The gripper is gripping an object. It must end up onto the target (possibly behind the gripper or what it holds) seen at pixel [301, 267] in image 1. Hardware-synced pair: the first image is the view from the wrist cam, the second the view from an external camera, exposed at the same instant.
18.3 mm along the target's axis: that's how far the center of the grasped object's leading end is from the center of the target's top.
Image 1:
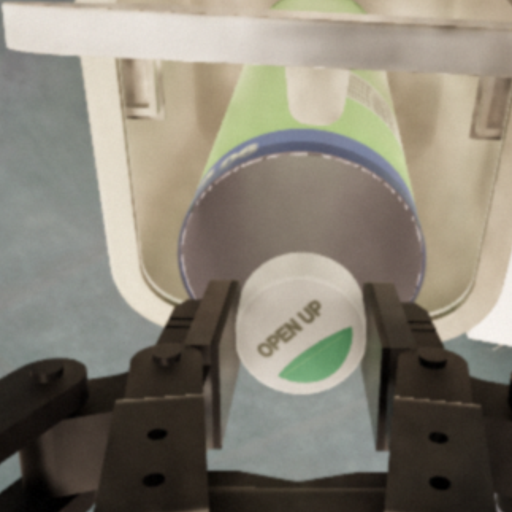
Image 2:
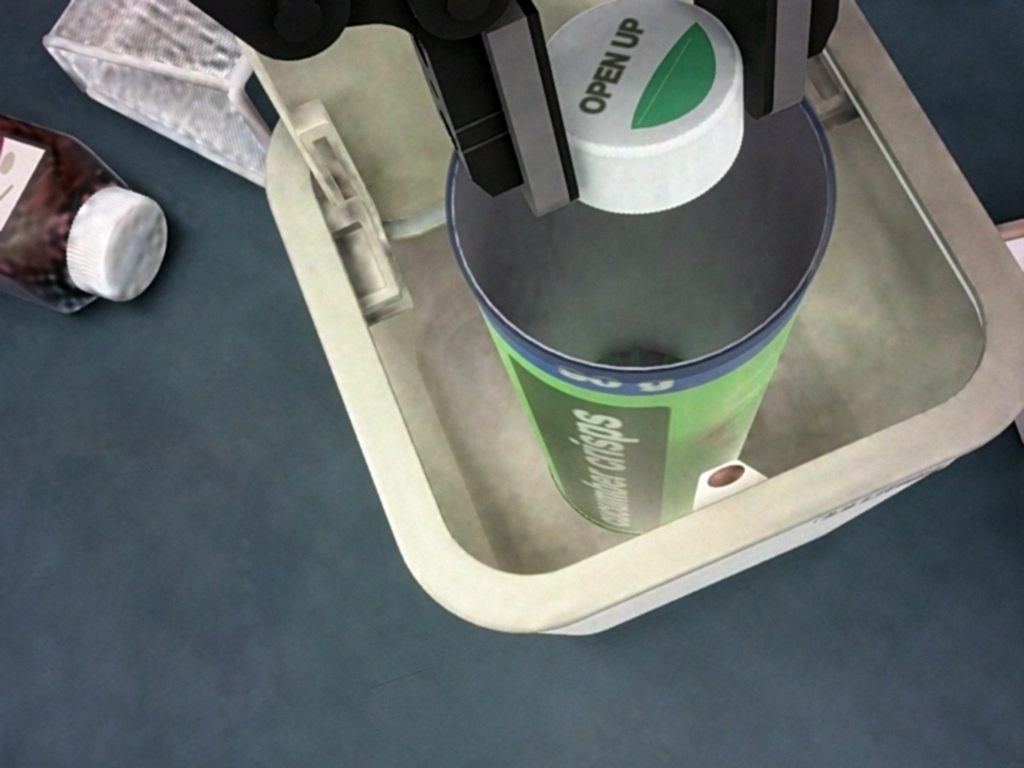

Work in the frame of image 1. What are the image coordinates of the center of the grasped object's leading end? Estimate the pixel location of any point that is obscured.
(301, 310)
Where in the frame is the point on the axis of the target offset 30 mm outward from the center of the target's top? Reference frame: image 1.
(296, 340)
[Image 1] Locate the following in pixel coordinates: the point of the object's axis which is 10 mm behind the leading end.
(301, 330)
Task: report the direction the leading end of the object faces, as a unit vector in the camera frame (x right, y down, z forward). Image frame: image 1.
[-0.01, -0.34, 0.94]
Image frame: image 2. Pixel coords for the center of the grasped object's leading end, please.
(641, 133)
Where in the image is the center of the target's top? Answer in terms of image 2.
(636, 185)
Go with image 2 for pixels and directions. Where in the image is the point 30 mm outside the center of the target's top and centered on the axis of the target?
(635, 92)
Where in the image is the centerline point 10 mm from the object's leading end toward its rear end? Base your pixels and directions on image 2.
(636, 88)
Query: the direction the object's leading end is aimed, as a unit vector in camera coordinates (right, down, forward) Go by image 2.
[0.18, 0.45, 0.87]
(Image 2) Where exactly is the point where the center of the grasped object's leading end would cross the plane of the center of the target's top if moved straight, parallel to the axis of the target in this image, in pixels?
(641, 186)
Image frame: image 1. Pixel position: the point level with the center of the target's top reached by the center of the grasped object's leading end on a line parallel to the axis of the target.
(304, 268)
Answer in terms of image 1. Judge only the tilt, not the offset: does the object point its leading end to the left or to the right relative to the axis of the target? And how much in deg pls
Left, 1 degree
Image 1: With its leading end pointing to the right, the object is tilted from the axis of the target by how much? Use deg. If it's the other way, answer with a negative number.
-1
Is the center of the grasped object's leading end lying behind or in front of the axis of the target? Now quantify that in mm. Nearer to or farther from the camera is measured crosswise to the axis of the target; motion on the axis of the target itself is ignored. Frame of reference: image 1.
0 mm
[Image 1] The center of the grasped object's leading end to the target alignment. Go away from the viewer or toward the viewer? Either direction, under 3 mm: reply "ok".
ok
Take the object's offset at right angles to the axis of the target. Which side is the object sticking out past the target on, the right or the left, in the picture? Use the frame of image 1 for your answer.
right
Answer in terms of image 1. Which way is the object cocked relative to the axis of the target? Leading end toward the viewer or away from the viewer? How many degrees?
Away, 12 degrees
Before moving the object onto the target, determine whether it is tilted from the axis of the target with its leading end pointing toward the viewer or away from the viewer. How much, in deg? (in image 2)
Toward, 11 degrees
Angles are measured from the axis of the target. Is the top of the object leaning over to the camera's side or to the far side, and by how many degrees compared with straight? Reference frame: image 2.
To the far side, 11 degrees.
